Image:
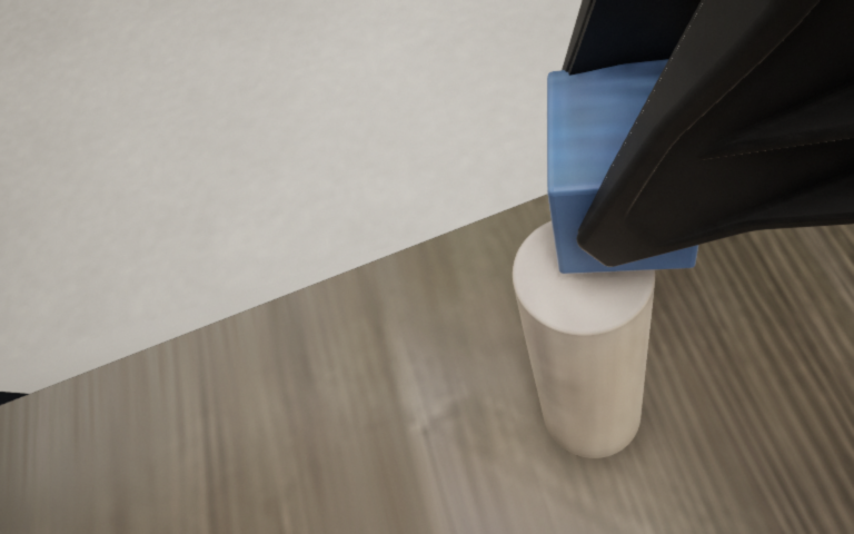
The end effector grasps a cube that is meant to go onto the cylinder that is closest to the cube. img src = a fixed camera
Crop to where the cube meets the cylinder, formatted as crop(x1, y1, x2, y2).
crop(400, 30, 750, 380)
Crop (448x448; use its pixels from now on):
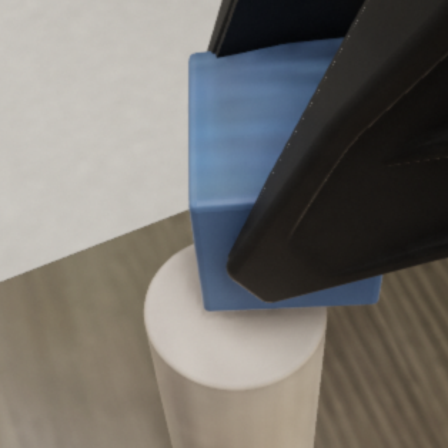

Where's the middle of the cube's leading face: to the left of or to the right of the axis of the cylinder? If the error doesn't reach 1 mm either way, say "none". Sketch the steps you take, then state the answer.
Lower end at (284, 233), cylinder at (233, 307)
Gap along the axis ≈ 2.6 mm
Pushed straight on, it lands at (284, 241)
Its miss has a component of 52.6 px to the right
Scale that way ≈ 6.14 px/mm
Offset = 52.6 / 6.14 = 8.6 mm
Final answer: Right

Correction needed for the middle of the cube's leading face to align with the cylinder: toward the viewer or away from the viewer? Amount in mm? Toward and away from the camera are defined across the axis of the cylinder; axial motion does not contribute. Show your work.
Lower end at (284, 233), cylinder at (233, 307)
Gap along the axis ≈ 2.6 mm
Pushed straight on, it lands at (284, 241)
Its miss has a component of 64.0 px away from the viewer
Scale that way ≈ 5.07 px/mm
Offset = 64.0 / 5.07 = 12.6 mm
Final answer: Toward, 12.6 mm

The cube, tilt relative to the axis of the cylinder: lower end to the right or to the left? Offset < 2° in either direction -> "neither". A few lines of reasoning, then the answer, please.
Lower end at (284, 233)
20 mm back along its center line: (284, 157)
If it were straight, that would be at (286, 158)
The difference has a component of 2.1 px to the left
At about 6.91 px/mm, that's 2.1 / 6.91 = 0.3 mm
Its rear end leans asin(0.3 / 20) = 1° that way, so its lower end points to the right
Final answer: neither

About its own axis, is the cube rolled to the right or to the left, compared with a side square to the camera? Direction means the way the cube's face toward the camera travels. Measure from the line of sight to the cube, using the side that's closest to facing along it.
Right
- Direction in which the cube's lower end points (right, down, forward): [0.22, 0.50, 0.83]
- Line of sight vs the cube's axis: 34°
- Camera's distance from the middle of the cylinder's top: 16.1 cm
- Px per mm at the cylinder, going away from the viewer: 5.2
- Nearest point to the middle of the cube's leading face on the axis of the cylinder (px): (232, 299)
